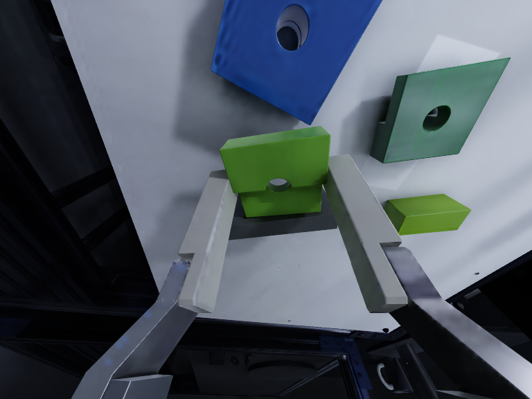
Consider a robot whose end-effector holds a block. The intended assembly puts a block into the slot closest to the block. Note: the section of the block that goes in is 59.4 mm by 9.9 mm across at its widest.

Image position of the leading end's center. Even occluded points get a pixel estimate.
[282, 210]
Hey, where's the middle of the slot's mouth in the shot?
[278, 210]
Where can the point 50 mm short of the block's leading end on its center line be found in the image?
[274, 151]
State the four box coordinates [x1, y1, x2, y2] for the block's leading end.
[246, 203, 320, 217]
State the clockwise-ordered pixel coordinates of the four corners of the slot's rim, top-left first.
[244, 211], [313, 202], [316, 210], [243, 219]
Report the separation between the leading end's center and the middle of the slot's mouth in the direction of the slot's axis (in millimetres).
1.4 mm
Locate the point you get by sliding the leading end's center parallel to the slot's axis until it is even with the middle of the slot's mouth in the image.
[282, 212]
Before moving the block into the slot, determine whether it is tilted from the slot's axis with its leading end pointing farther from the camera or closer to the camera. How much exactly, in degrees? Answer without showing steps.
farther, 2 degrees
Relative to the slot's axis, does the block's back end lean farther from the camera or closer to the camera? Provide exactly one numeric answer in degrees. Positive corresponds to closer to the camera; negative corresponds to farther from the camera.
2
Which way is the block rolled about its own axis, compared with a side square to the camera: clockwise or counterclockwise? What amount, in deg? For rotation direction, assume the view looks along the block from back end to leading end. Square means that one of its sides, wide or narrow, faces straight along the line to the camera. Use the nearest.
clockwise, 3 degrees
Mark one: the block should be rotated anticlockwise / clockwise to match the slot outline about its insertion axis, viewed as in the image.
anticlockwise
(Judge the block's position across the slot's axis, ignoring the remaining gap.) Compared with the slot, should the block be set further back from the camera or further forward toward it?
Further back
